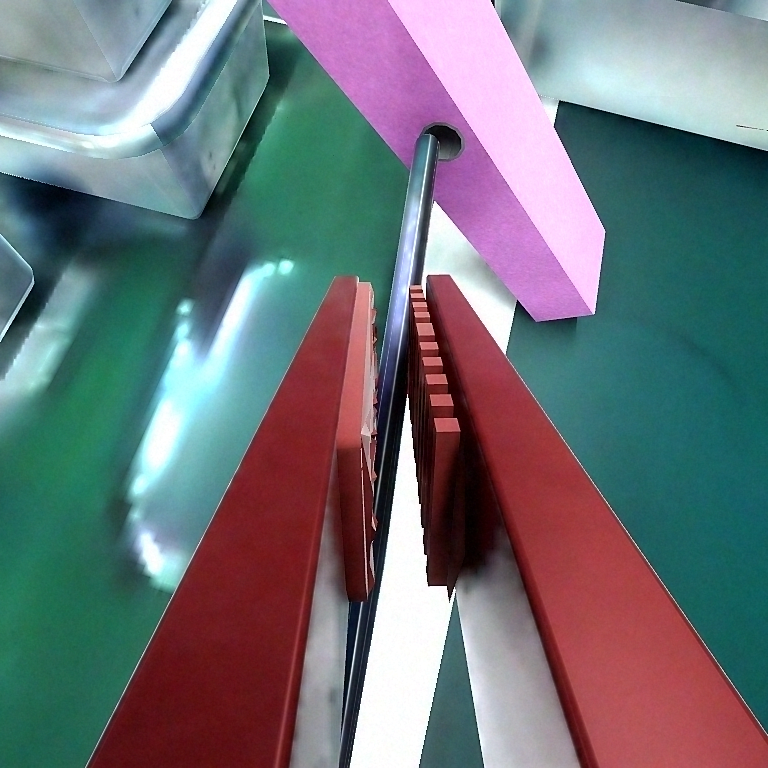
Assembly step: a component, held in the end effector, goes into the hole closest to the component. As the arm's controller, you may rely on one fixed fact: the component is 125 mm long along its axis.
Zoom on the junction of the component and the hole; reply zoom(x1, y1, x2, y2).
zoom(370, 80, 530, 240)
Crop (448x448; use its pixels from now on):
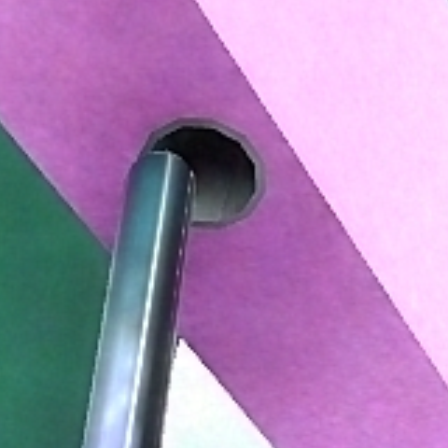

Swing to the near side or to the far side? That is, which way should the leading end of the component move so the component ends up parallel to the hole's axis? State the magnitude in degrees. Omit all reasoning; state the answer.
1° to the near side

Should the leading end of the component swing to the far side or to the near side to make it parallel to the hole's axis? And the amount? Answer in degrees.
1° to the near side

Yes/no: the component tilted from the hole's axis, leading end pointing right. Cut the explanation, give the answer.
No

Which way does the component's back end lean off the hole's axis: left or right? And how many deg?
7° right

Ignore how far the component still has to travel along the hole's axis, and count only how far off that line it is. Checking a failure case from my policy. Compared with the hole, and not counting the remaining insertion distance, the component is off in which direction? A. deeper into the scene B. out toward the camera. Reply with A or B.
B

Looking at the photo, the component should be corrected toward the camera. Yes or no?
No

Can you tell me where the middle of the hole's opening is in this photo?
(201, 176)

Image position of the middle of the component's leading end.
(162, 172)

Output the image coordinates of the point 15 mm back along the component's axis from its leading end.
(140, 322)

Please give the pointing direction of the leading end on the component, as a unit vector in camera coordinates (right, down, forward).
[0.14, -0.93, 0.33]

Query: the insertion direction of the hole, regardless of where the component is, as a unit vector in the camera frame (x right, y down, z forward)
[0.26, -0.92, 0.31]

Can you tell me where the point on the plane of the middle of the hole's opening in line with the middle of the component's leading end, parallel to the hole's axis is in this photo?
(168, 151)
